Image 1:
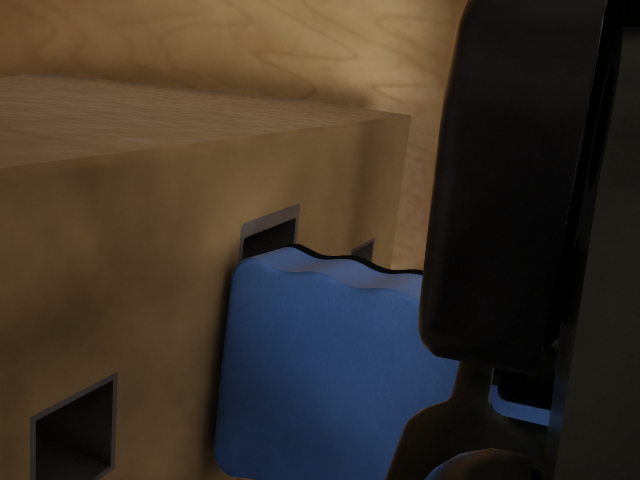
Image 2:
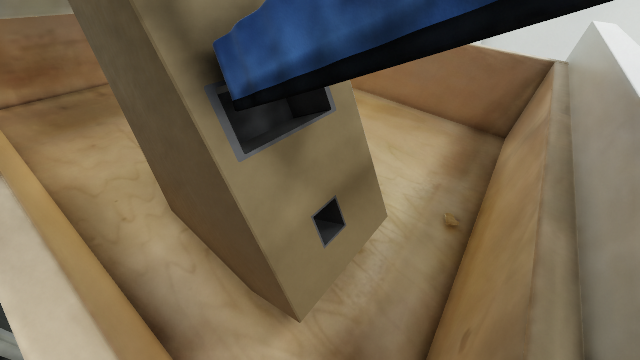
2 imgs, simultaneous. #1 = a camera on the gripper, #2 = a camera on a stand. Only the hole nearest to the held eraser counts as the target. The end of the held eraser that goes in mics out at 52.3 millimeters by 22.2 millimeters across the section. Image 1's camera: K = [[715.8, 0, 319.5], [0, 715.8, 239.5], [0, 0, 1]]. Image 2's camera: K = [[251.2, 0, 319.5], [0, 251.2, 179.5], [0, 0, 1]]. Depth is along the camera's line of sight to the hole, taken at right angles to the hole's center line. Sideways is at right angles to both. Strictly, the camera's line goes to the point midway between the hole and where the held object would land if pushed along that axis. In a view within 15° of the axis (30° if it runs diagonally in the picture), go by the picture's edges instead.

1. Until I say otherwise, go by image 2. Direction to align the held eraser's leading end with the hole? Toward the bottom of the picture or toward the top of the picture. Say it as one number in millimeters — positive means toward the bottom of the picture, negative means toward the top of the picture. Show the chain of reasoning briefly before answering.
Leading end at [275, 71], hole at [283, 101]
Gap along the axis ≈ 2.1 mm
Pushed straight in, it lands at [272, 72]
Its miss has a component of 30.6 px toward the top of the picture
Scale that way ≈ 2.54 px/mm
Offset = 30.6 / 2.54 = 12.0 mm
Final answer: 12.0

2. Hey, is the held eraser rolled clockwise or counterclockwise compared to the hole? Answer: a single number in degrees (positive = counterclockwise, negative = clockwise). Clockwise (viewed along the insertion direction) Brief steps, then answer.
Across its leading end, its midline runs from [266, 41] to [283, 98]
Matched to the hole, that would run from [264, 42] to [285, 98]
So it's rolled about 5° clockwise
Final answer: -5

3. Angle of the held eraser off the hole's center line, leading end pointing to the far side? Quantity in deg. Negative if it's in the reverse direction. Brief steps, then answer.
If it were straight, the held eraser would be seen about 40° from end-on
It's seen about 40° from end-on
Its back end leans 40 - 40 = 0°
Final answer: 0

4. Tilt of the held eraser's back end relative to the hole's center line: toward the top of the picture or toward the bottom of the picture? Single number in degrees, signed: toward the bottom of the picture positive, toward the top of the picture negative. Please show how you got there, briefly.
Leading end at [275, 71]
50 mm back along its center line: [384, 23]
If it were straight, that would be at [382, 19]
The difference has a component of 3.7 px toward the bottom of the picture
At about 4.17 px/mm, that's 3.7 / 4.17 = 0.9 mm
Its back end leans asin(0.9 / 50) = 1° that way, so its leading end points toward the top of the picture
Final answer: 1
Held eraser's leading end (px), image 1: [244, 351]
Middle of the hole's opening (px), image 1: [262, 332]
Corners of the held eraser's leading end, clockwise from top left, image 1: [229, 260], [277, 247], [256, 428], [208, 462]
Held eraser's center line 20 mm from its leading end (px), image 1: [320, 373]
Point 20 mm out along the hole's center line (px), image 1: [333, 353]
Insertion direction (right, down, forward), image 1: [-0.89, -0.21, 0.40]
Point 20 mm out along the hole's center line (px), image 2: [315, 90]
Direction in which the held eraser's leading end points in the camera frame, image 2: [-0.72, -0.04, 0.70]
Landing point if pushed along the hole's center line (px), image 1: [236, 349]

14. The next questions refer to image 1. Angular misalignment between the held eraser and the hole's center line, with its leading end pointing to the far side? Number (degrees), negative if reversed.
-1

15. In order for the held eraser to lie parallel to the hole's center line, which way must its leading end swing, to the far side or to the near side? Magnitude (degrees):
1 deg to the far side

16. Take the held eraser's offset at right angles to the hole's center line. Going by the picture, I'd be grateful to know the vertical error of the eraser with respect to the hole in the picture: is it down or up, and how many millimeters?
Down, 5.8 mm

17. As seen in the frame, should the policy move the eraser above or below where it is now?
Above
